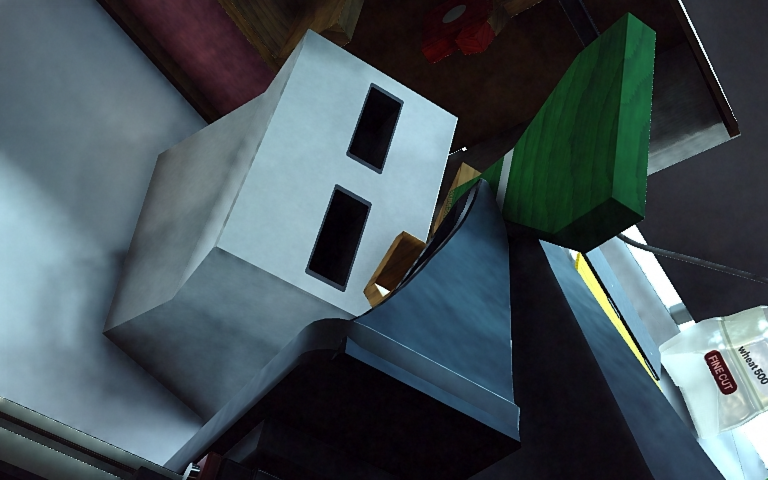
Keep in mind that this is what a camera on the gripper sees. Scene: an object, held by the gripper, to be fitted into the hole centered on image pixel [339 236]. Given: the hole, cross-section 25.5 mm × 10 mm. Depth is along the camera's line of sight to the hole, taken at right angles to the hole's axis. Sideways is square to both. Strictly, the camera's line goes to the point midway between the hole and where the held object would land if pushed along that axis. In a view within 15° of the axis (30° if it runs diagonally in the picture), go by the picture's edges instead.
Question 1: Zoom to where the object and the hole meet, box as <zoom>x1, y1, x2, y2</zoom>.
<zoom>300, 100, 670, 470</zoom>
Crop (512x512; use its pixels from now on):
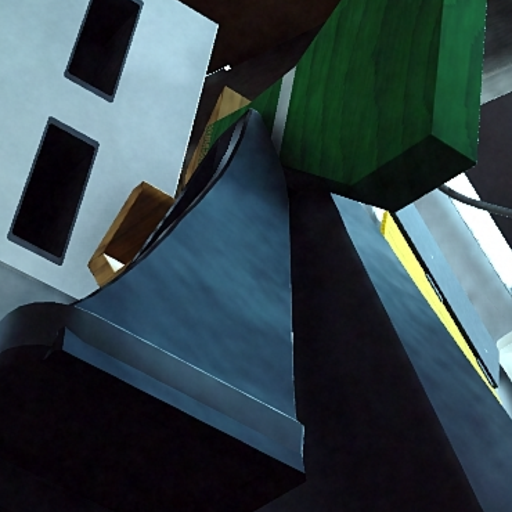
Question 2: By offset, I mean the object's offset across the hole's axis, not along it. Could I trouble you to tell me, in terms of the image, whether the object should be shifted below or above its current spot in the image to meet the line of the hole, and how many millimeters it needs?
Above, 17 mm
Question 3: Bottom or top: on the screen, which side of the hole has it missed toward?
bottom
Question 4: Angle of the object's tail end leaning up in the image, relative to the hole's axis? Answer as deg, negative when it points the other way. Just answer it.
-1
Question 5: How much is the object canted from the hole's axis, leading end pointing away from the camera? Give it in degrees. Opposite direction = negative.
-1
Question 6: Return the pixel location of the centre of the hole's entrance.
[55, 188]
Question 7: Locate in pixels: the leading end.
[103, 273]
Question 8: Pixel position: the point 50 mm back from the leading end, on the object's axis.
[281, 143]
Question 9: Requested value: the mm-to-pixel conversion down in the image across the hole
5.5
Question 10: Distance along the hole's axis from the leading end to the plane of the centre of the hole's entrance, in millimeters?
6 mm
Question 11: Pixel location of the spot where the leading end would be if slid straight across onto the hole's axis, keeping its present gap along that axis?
[69, 175]
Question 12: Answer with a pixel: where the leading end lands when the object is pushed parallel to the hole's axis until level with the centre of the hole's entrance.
[88, 285]
